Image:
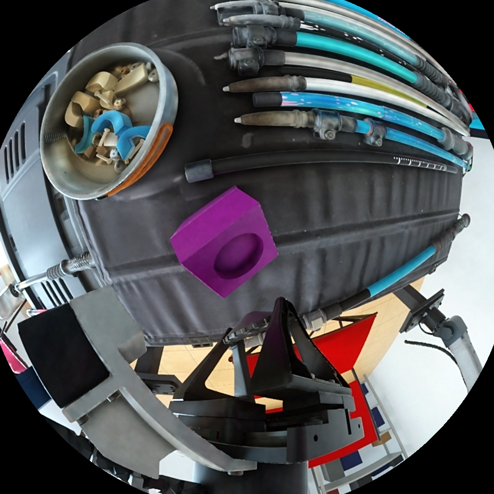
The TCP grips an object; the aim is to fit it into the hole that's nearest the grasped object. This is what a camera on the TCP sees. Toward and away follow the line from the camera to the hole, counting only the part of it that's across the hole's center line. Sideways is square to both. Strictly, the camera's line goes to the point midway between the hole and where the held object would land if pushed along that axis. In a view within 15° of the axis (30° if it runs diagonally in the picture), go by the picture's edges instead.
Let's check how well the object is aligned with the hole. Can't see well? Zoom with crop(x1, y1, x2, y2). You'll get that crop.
crop(170, 230, 320, 380)
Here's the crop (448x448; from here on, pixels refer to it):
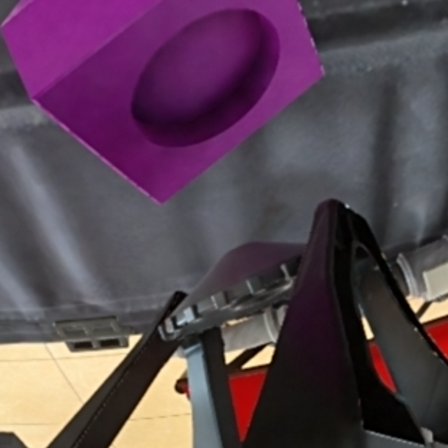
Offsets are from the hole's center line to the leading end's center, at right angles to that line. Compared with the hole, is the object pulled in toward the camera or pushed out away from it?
Pushed out
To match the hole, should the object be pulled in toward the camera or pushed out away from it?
Pulled in
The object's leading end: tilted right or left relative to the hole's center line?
right
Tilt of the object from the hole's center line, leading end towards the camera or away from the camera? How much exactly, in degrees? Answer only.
towards, 10°
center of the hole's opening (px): (210, 82)
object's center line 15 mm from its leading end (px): (263, 301)
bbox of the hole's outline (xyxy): [131, 8, 279, 147]
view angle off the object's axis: 79°
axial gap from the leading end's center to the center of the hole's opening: 30.5 mm
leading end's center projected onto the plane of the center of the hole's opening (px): (182, 170)
